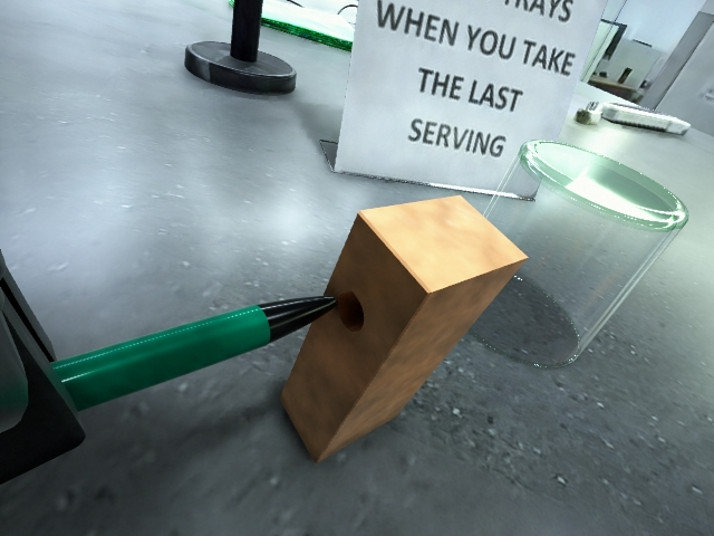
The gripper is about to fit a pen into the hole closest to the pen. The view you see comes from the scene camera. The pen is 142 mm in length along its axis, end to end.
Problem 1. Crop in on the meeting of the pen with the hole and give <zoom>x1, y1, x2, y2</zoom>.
<zoom>160, 170, 390, 400</zoom>
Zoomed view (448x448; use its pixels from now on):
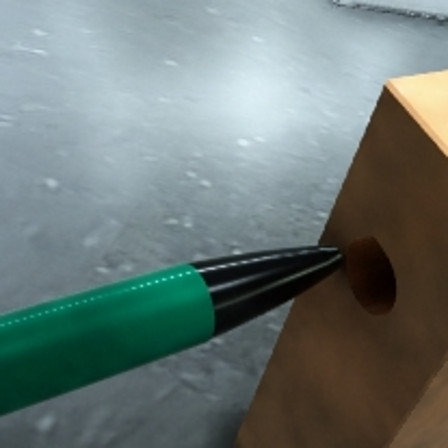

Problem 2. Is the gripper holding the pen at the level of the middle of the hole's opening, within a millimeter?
yes

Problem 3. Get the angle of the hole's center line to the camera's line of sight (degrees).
55

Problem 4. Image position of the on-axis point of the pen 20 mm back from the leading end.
[209, 297]

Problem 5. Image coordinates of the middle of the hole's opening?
[370, 274]

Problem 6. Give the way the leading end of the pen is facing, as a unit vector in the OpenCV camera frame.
[0.74, -0.20, 0.64]

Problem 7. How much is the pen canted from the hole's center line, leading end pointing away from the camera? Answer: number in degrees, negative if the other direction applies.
3

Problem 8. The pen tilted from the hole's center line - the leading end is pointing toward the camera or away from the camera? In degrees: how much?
3° away

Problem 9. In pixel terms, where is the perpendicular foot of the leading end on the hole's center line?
[368, 275]

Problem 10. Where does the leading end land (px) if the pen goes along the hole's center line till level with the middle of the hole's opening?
[338, 256]

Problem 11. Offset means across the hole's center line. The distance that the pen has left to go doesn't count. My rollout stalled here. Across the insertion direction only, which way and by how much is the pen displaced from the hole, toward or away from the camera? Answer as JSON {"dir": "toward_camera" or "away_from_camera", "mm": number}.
{"dir": "away_from_camera", "mm": 6.1}

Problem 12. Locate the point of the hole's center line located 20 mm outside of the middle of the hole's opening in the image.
[238, 319]

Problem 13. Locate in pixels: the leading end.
[336, 257]
